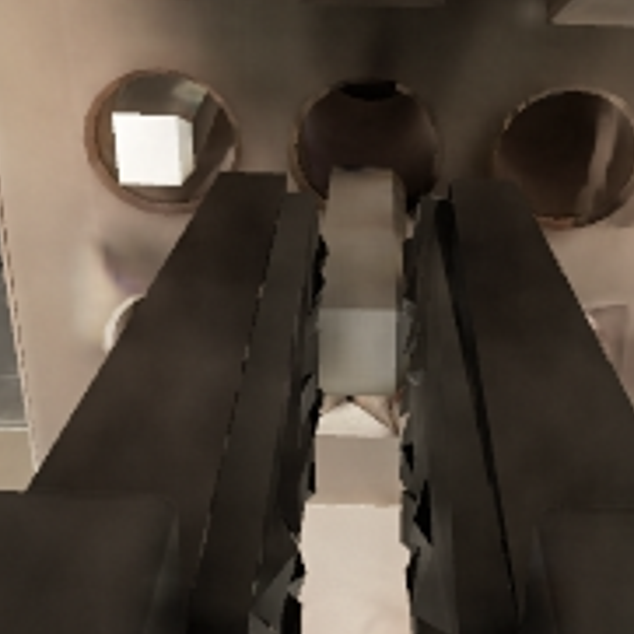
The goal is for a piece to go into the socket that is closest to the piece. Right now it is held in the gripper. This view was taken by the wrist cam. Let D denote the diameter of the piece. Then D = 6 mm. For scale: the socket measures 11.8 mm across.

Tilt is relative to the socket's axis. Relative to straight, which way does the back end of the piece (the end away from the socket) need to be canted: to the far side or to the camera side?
Far side
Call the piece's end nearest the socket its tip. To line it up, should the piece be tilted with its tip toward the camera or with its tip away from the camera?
Tilt it 5° with its tip toward the camera.
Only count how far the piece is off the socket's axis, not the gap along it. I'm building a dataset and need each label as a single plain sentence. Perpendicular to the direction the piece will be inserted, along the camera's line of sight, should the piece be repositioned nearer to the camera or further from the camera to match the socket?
It should be repositioned nearer to the camera.
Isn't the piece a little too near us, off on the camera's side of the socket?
No
